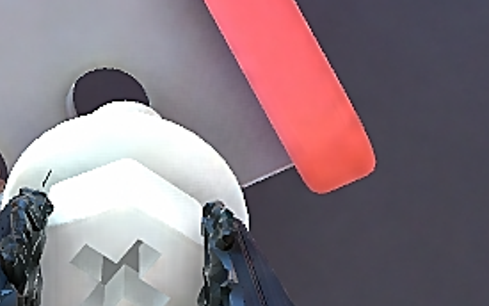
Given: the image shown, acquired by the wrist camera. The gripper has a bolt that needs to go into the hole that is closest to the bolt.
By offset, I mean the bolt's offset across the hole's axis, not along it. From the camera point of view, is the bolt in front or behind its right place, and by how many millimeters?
Behind, 1 mm

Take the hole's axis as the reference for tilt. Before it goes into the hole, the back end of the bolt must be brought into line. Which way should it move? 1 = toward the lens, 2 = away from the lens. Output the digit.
1

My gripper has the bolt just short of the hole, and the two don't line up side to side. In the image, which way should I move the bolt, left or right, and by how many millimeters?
Left, 5 mm

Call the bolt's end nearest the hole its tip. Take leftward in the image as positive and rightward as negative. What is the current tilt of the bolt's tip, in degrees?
7.4°
